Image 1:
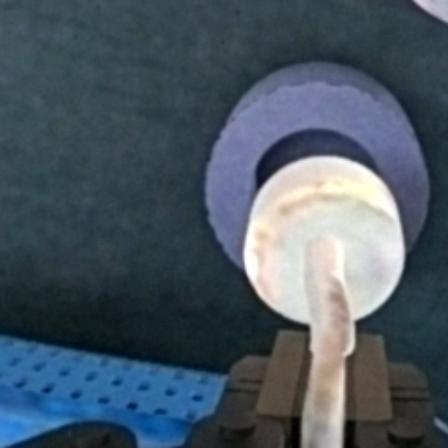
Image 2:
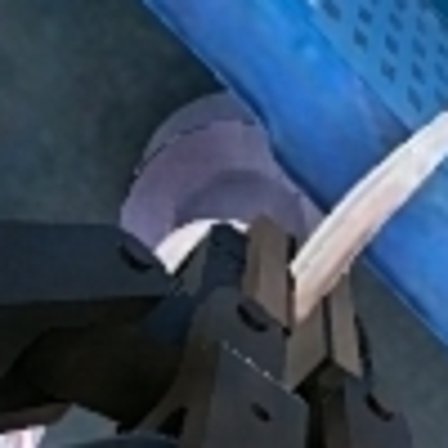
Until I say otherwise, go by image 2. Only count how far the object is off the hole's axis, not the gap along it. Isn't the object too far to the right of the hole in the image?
No
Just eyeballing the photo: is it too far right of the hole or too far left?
It's too far left.
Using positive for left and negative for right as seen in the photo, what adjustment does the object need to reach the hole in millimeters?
-3.4 mm
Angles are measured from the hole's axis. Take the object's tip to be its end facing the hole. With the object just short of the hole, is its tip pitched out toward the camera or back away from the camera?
Back away from the camera
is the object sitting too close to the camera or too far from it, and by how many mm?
too far from the camera, 1.4 mm
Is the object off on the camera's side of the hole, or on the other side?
the other side
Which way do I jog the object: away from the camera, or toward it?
toward
